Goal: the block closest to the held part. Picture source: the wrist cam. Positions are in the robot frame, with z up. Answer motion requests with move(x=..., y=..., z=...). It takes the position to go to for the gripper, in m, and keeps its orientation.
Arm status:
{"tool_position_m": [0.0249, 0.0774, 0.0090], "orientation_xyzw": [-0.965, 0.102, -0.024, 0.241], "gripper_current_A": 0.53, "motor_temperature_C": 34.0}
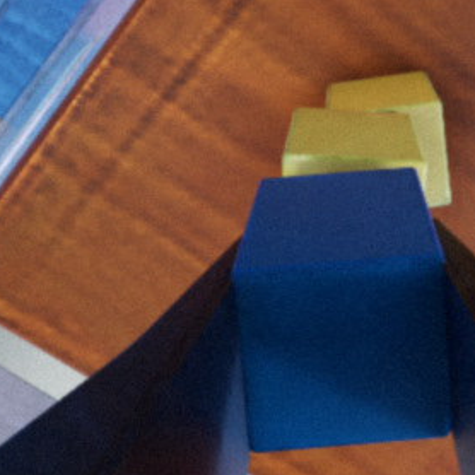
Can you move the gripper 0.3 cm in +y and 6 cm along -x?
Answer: move(x=-0.0351, y=0.0804, z=0.0090)
